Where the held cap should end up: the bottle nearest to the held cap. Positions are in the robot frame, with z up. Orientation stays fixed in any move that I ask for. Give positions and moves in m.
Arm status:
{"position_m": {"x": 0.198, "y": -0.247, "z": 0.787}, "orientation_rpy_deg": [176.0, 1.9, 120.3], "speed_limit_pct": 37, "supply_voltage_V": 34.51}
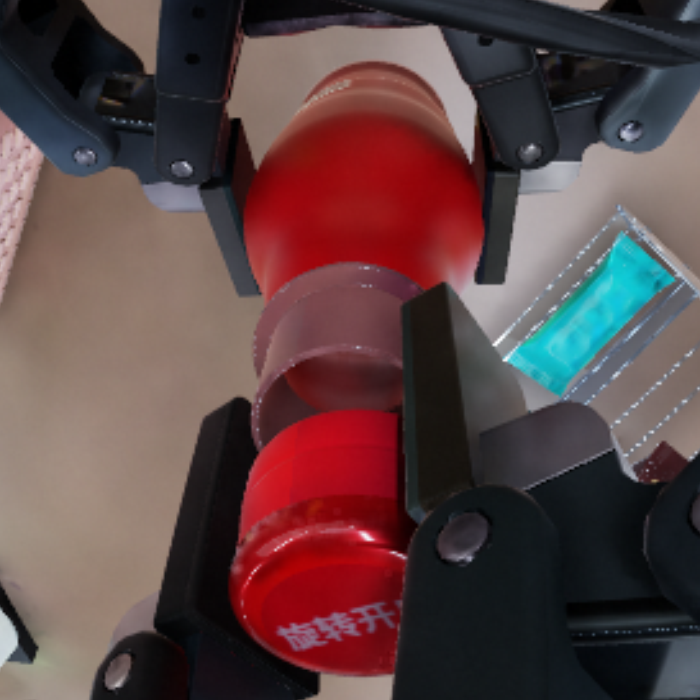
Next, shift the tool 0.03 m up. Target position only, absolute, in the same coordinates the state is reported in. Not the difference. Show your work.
Now at {"x": 0.198, "y": -0.247, "z": 0.787}
Move by {"x": 0.000, "y": 0.000, "z": 0.030}
x: 0.198 + 0.000 = 0.198
y: -0.247 + 0.000 = -0.247
z: 0.787 + 0.030 = 0.817
Final answer: {"x": 0.198, "y": -0.247, "z": 0.817}
